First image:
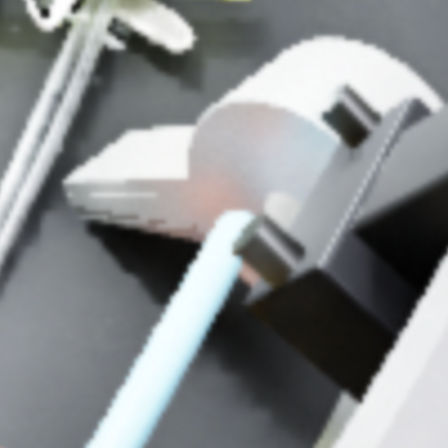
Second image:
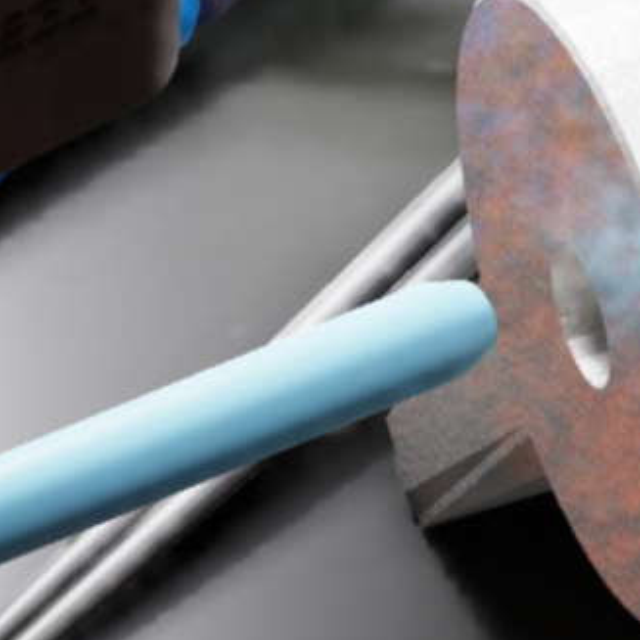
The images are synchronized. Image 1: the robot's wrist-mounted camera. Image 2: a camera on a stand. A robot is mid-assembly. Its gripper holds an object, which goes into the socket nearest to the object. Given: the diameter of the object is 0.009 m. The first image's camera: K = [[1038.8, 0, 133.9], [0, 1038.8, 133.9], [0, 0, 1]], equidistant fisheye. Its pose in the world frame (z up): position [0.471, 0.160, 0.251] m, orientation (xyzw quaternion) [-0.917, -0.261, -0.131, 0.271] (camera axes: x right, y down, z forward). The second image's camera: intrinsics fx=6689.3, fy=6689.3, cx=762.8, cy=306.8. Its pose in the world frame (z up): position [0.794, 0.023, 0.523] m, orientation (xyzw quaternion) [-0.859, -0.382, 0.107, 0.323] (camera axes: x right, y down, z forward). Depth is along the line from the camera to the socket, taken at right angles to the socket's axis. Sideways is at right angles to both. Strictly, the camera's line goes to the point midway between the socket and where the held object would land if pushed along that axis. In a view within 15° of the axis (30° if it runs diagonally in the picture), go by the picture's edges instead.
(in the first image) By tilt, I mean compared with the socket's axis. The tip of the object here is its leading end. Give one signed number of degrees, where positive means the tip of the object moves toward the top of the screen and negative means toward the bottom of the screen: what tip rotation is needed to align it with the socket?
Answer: -15

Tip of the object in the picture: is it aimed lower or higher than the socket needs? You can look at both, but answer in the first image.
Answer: higher

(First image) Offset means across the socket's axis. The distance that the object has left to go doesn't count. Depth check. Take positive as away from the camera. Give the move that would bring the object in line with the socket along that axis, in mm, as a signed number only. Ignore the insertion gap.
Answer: -4.1

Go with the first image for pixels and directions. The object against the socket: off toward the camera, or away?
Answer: away

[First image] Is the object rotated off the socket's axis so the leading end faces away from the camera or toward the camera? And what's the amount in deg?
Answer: 9° away

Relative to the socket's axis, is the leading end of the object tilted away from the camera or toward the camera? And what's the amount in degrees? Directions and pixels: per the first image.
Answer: 9° away
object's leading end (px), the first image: (241, 222)
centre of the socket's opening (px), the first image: (289, 218)
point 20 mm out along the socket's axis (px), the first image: (233, 270)
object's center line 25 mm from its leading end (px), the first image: (198, 300)
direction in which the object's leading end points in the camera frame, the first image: [0.42, -0.57, 0.71]
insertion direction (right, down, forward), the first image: [0.67, -0.49, 0.57]
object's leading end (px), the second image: (473, 317)
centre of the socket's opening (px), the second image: (579, 314)
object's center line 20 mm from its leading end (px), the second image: (290, 391)
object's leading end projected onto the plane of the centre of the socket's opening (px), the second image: (550, 295)
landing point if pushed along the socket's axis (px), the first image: (261, 204)

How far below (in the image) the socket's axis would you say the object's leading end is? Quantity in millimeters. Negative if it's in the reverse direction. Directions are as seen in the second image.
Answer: -2.4

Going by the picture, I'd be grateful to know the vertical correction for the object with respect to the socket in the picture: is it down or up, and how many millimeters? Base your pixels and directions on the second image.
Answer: Down, 2.4 mm

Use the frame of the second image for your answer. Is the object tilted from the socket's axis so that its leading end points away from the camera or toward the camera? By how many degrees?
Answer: 17° away

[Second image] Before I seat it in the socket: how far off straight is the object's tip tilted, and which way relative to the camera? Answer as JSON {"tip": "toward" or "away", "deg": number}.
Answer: {"tip": "away", "deg": 17}
